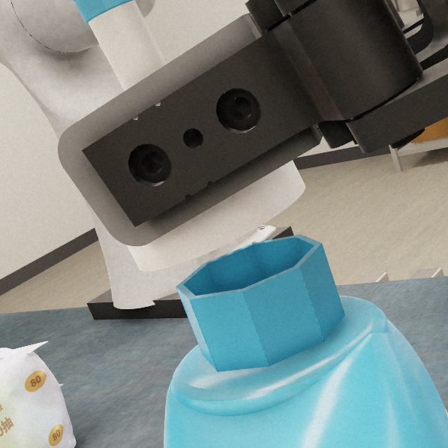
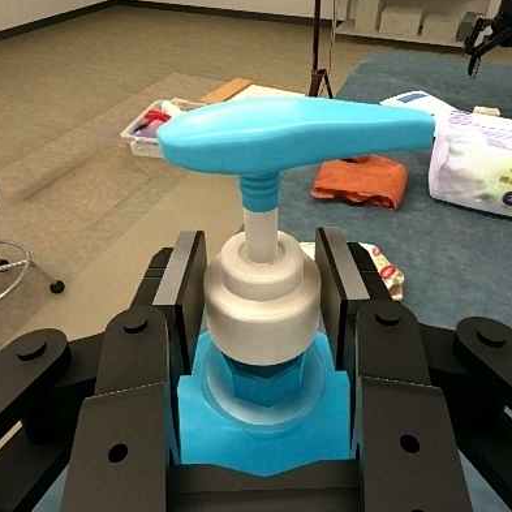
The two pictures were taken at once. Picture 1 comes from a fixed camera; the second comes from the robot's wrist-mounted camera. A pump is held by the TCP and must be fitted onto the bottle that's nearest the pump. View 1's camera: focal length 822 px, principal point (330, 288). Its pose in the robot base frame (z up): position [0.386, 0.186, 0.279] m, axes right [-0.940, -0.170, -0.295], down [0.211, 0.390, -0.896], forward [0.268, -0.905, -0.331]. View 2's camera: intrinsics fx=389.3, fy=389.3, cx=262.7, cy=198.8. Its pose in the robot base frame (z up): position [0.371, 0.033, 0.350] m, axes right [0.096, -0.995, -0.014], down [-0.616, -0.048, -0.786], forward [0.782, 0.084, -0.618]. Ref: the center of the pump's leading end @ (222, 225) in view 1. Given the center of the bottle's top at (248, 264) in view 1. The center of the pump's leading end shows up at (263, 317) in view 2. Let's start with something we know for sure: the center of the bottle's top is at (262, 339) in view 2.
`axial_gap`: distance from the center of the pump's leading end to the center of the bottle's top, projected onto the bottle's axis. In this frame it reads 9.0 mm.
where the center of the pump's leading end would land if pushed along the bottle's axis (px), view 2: (263, 333)
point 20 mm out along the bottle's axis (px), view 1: (213, 168)
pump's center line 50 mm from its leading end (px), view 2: (259, 179)

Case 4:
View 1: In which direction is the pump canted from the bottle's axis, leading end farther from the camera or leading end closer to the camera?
closer

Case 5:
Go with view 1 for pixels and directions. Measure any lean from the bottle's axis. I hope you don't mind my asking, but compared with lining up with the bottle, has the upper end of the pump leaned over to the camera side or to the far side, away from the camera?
Far side

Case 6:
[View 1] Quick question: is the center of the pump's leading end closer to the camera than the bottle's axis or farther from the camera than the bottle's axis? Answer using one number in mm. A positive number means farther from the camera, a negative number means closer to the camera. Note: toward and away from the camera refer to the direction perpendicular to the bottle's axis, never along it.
0.8

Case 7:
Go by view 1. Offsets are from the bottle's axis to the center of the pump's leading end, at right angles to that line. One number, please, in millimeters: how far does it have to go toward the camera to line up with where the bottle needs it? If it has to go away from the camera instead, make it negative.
+0.8 mm
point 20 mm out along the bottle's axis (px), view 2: (261, 301)

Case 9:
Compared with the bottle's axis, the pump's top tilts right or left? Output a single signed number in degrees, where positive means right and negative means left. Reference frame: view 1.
-7.0
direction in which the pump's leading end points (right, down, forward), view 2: [0.02, 0.86, 0.51]
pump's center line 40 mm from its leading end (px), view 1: (120, 27)
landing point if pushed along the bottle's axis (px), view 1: (237, 267)
